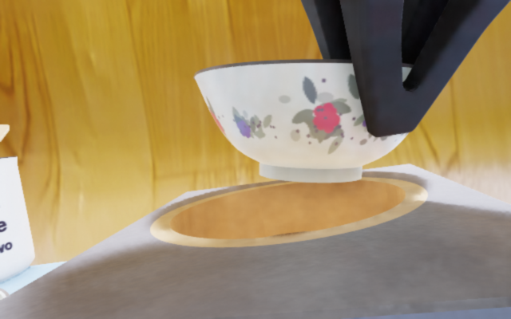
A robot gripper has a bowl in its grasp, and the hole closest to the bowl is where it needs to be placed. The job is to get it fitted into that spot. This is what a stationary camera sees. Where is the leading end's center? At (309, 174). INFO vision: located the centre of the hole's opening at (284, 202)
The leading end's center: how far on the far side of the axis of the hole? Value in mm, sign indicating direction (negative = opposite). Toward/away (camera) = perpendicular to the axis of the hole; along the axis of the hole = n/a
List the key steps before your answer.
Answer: Leading end at (309, 174), hole at (284, 202)
Gap along the axis ≈ 5.6 mm
Pushed straight in, it lands at (311, 188)
Its miss has a component of 10.1 px farther from the camera
Scale that way ≈ 0.51 px/mm
Offset = 10.1 / 0.51 = 19.8 mm
So: +19.8
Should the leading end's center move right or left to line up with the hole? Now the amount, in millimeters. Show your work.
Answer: Leading end at (309, 174), hole at (284, 202)
Gap along the axis ≈ 5.6 mm
Pushed straight in, it lands at (311, 188)
Its miss has a component of 28.4 px right
Scale that way ≈ 2.71 px/mm
Offset = 28.4 / 2.71 = 10.5 mm
So: Left, 10.5 mm
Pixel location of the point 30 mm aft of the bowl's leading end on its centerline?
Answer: (311, 98)
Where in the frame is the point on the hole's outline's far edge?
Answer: (285, 184)
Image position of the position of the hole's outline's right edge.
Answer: (400, 187)
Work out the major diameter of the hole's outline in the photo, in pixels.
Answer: 238 px
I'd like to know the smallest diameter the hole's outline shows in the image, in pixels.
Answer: 50 px
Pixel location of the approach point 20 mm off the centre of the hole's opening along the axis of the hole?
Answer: (276, 145)
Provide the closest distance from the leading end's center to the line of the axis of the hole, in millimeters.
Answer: 22.6 mm
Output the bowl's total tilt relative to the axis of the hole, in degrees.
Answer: 9°
